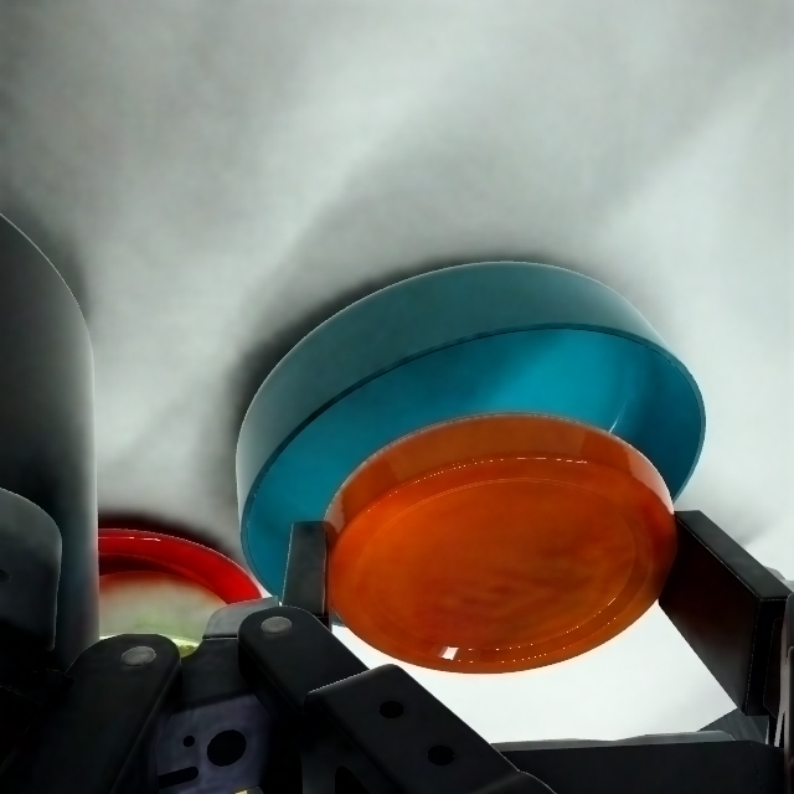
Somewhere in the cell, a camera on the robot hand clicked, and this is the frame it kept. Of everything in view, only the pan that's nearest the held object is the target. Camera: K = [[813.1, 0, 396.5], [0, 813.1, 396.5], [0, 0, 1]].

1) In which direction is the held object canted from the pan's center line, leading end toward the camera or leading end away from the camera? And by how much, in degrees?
Away, 6.1 degrees
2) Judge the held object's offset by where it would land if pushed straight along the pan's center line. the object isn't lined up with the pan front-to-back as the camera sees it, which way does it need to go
back, away from the camera
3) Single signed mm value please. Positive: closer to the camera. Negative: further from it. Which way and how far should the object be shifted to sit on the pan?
-20.3
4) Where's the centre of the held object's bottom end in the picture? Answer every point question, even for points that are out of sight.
(491, 535)
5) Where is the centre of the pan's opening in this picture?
(479, 505)
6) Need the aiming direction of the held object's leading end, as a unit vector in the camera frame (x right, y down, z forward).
[-0.07, -0.66, 0.75]
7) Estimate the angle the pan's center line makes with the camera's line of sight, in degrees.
55.6 degrees
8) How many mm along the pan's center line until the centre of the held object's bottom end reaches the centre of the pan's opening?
22.0 mm
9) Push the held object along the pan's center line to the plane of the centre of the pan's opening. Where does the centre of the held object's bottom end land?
(461, 456)
